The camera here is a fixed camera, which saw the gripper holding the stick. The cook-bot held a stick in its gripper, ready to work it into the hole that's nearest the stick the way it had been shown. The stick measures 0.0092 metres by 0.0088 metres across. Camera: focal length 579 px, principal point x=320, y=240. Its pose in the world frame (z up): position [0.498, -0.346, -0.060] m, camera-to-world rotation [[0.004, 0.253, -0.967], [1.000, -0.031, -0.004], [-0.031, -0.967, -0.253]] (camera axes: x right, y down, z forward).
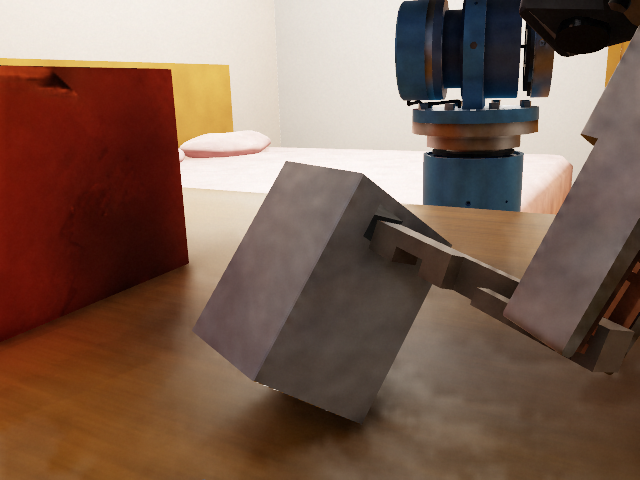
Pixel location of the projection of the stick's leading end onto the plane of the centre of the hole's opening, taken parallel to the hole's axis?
x=380, y=235
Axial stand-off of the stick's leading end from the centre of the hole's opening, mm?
2 mm
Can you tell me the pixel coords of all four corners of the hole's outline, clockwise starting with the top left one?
x=380, y=203, x=402, y=221, x=386, y=252, x=363, y=236
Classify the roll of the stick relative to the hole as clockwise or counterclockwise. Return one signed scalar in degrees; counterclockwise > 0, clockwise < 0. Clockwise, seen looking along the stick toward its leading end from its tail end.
19
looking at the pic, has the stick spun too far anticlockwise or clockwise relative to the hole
anticlockwise
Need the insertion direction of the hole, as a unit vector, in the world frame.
[-0.83, -0.56, 0.00]
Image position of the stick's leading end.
x=384, y=236
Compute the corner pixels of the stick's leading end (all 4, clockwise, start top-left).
x=377, y=220, x=401, y=224, x=391, y=252, x=368, y=248
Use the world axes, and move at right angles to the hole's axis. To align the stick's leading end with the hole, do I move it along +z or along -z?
+z
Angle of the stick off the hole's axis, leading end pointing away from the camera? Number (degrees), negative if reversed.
1
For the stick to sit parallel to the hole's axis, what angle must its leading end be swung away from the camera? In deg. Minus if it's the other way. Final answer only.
-1
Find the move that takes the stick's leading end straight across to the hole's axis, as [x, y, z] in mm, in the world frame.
[-0.6, 0.9, 1.9]
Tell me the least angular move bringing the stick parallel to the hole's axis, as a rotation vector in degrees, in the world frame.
[3, -5, 4]
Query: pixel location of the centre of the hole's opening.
x=383, y=228
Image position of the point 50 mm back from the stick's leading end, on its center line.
x=519, y=304
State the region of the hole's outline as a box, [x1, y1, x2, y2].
[363, 203, 402, 252]
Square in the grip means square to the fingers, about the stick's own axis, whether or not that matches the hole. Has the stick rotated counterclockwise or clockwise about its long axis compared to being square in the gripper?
Counterclockwise
